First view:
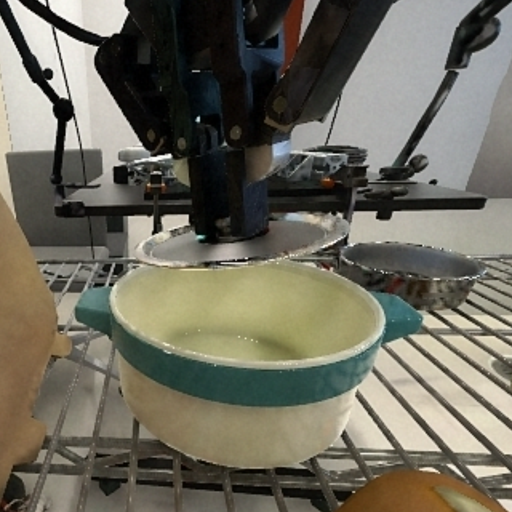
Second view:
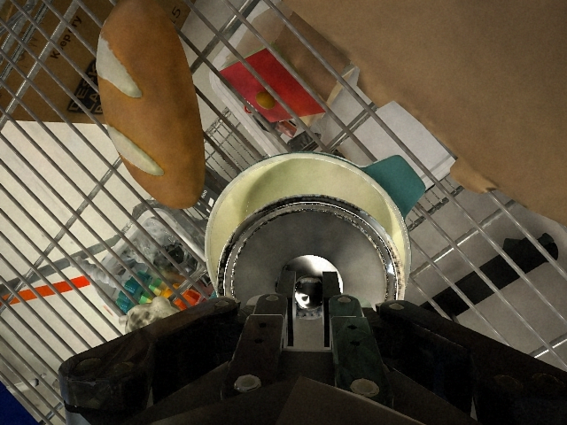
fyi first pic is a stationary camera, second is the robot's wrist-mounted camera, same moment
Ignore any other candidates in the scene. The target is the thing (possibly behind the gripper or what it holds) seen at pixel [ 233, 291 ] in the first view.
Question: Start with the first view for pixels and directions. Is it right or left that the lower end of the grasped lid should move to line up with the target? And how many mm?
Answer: right, 3.1 mm
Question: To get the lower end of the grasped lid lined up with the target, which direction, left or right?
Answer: right
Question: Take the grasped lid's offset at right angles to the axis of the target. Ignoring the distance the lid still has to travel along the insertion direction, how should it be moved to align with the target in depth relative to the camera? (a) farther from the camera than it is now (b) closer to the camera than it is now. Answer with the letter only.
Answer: b
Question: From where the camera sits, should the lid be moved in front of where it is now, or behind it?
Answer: in front
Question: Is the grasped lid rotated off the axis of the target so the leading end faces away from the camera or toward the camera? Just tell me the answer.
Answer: toward
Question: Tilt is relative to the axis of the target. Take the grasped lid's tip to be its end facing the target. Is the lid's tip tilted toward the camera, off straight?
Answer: Yes.
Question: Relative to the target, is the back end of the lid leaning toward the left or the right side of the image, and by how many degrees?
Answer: Toward the left side, 9 degrees
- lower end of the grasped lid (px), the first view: [231, 242]
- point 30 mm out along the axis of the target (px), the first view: [239, 232]
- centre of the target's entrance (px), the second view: [301, 258]
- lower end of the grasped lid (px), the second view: [308, 285]
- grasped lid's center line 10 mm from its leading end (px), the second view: [308, 292]
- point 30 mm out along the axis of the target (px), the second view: [292, 278]
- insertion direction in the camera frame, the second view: [0.21, -0.22, 0.95]
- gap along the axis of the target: 22.4 mm
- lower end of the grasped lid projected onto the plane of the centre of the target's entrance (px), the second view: [313, 269]
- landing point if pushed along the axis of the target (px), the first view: [228, 284]
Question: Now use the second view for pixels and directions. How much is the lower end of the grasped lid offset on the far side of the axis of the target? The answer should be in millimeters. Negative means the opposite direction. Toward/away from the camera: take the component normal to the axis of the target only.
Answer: 3.3
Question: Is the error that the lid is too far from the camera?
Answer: Yes
